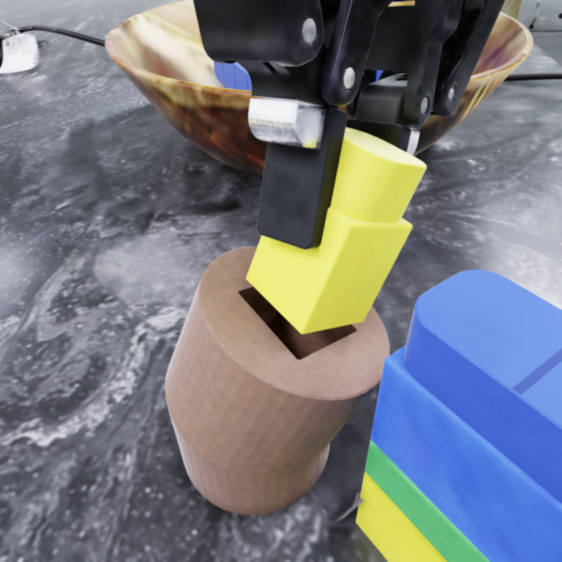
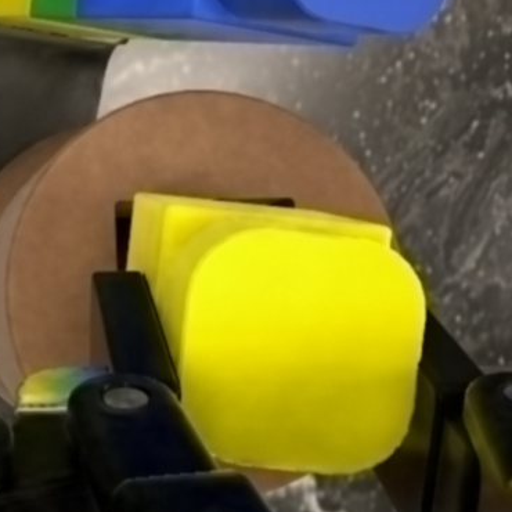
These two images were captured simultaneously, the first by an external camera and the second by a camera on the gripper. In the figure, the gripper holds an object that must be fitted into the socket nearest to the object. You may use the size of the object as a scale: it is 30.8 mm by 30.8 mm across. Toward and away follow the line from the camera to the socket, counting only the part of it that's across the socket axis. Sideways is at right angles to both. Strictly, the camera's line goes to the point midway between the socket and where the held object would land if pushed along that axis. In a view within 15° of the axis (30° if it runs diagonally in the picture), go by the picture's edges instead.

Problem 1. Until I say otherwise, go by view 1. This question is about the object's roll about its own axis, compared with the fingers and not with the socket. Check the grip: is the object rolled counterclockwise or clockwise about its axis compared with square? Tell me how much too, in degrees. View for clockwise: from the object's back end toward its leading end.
Clockwise, 6 degrees

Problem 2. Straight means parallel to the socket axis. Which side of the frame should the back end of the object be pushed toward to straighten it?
Right

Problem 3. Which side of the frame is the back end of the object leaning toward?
Left

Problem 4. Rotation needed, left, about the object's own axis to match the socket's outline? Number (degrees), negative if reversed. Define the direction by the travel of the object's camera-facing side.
-7

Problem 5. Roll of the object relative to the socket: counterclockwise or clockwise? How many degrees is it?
Clockwise, 7 degrees

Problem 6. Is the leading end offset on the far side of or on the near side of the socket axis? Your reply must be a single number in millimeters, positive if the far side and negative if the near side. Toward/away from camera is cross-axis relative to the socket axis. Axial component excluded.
+0.4

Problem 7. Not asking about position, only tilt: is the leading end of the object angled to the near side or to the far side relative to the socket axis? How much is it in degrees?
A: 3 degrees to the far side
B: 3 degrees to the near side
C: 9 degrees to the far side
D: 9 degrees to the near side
D
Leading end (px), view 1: (304, 300)
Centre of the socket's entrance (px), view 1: (299, 311)
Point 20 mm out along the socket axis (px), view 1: (323, 269)
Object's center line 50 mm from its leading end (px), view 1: (366, 162)
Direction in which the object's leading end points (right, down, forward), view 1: [-0.34, 0.83, 0.44]
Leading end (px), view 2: (216, 292)
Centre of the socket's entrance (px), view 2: (209, 291)
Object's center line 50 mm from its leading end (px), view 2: (289, 344)
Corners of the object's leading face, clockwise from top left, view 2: (134, 191), (318, 210), (296, 392), (114, 374)
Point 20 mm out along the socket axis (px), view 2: (245, 288)
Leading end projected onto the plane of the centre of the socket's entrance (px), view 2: (207, 293)
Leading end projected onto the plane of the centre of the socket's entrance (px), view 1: (299, 310)

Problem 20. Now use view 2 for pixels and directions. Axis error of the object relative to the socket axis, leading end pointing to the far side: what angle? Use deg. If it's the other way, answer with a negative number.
+7
